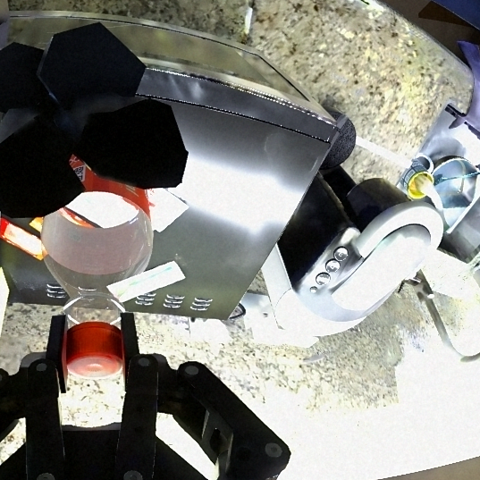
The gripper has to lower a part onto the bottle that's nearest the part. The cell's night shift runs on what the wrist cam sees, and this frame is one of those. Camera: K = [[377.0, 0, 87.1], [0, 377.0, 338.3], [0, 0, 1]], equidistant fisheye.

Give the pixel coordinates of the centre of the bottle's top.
(94, 313)

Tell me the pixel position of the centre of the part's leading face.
(94, 337)

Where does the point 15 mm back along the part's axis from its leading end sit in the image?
(94, 364)

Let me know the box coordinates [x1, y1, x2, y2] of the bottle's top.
[63, 294, 125, 330]

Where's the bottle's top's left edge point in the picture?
(63, 312)

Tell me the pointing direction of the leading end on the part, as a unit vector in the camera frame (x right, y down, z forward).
[0.01, -0.85, 0.52]

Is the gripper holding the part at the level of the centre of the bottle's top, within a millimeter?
No

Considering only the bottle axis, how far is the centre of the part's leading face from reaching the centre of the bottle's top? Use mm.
17 mm

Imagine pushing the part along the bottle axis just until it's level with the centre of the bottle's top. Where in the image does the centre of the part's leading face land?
(95, 310)

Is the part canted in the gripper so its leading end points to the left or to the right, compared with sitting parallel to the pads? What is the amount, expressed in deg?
Right, 1°

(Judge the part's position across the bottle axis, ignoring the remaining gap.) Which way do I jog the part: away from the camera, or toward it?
away

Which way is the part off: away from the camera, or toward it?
toward
